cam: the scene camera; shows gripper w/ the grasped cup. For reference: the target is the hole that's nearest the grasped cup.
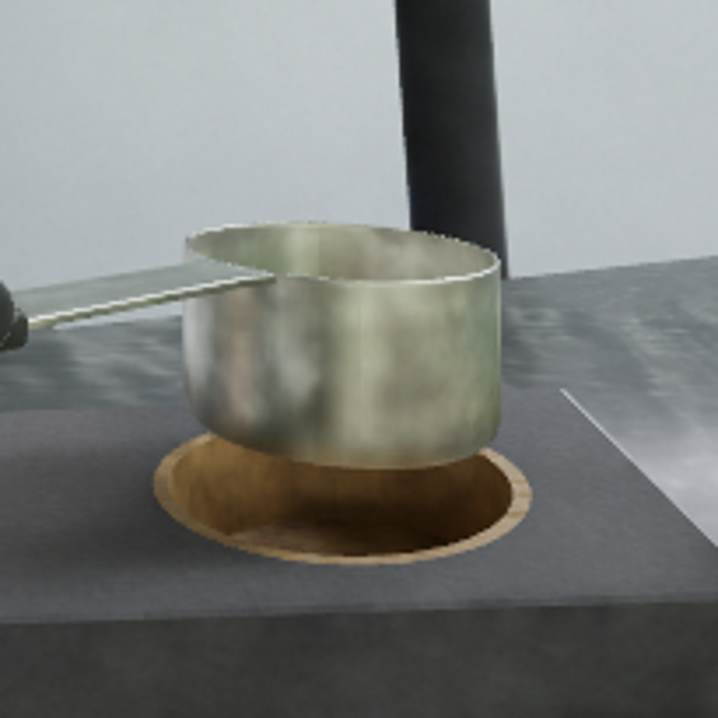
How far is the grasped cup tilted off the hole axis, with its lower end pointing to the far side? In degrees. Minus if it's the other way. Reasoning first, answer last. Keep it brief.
If it were straight, the grasped cup would be seen about 70° from end-on
It's seen about 74° from end-on
Its top leans 74 - 70 = 4° to the far side, so its lower end points to the near side
=> -4
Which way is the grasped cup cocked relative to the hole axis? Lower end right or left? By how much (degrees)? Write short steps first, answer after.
Lower end at (338, 424)
20 mm back along its center line: (338, 277)
If it were straight, that would be at (328, 279)
The difference has a component of 10.2 px right
At about 7.46 px/mm, that's 10.2 / 7.46 = 1.4 mm
Its top leans asin(1.4 / 20) = 4° that way, so its lower end points left
=> 4° left
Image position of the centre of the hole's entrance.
(336, 481)
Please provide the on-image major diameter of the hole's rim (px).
343
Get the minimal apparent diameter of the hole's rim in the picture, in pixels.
135
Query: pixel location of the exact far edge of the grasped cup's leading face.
(334, 383)
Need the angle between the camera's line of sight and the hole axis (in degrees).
68
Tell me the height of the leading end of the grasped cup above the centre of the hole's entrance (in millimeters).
7.6
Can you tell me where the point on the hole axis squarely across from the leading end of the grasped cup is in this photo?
(332, 425)
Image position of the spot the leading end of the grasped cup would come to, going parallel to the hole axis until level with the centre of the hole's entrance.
(342, 480)
